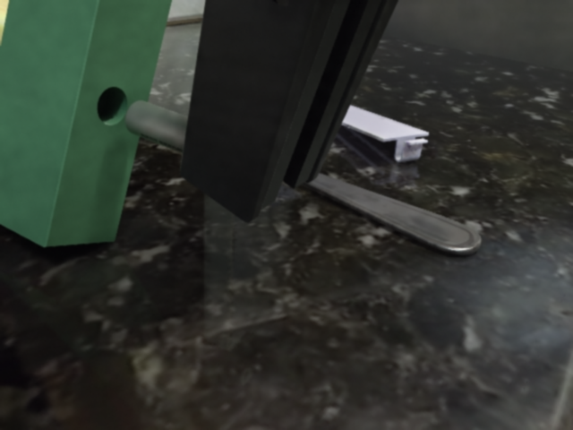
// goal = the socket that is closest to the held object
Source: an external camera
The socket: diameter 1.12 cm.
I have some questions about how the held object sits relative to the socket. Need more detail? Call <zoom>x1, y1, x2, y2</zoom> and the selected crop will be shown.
<zoom>50, 50, 200, 200</zoom>
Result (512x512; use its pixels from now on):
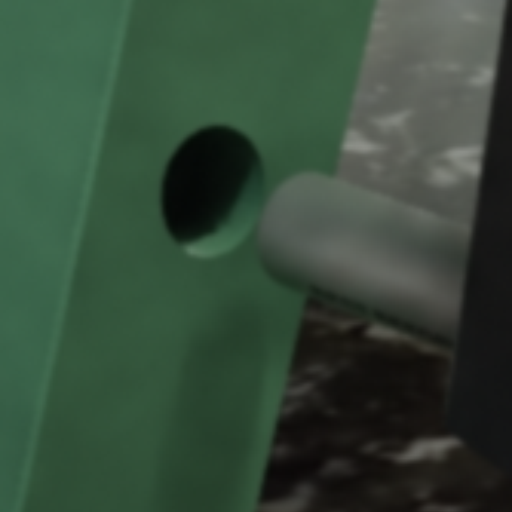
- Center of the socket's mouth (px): (214, 191)
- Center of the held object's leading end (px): (294, 227)
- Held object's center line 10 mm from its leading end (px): (382, 260)
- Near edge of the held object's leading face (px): (254, 214)
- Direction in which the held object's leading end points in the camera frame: [-0.86, -0.35, 0.38]
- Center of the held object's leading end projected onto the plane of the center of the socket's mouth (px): (253, 214)
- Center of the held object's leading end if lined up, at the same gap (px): (256, 205)

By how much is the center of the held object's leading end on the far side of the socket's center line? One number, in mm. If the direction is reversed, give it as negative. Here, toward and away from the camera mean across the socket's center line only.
5.0

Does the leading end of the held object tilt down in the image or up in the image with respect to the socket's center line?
Up

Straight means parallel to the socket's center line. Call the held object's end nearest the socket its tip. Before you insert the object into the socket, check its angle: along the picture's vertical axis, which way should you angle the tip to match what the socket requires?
Down

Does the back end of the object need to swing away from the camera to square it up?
No

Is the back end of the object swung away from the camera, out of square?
Yes
